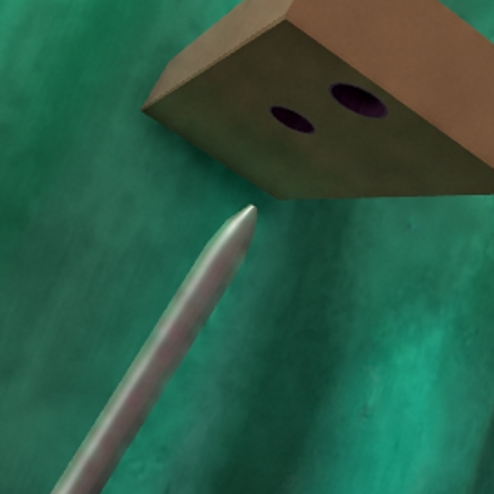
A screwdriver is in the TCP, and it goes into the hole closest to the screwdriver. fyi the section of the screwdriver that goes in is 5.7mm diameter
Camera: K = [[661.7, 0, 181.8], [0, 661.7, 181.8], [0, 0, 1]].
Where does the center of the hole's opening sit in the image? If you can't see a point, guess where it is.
[357, 100]
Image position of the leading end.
[253, 206]
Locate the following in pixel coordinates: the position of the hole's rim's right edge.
[384, 114]
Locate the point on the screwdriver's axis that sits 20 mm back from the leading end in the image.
[178, 327]
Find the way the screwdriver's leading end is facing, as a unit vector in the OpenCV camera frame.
[0.54, -0.84, 0.08]
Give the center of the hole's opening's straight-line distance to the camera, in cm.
10.4 cm
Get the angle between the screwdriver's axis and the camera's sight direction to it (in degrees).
83.9
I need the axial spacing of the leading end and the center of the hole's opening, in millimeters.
22.2
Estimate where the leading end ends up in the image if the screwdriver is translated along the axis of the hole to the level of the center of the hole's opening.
[324, 77]
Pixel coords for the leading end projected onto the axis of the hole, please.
[289, 229]
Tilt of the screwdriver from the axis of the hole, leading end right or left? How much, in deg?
3.5 degrees right
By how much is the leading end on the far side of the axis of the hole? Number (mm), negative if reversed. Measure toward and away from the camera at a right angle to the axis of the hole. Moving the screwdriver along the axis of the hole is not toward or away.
-2.1
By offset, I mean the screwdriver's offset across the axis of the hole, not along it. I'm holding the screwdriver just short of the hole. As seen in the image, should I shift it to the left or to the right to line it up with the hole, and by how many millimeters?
To the right, 5.9 mm
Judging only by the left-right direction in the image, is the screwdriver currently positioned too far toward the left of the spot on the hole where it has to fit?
Yes
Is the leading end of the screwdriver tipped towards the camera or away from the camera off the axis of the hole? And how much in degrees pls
5.0 degrees towards
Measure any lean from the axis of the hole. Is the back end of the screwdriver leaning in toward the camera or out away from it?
away
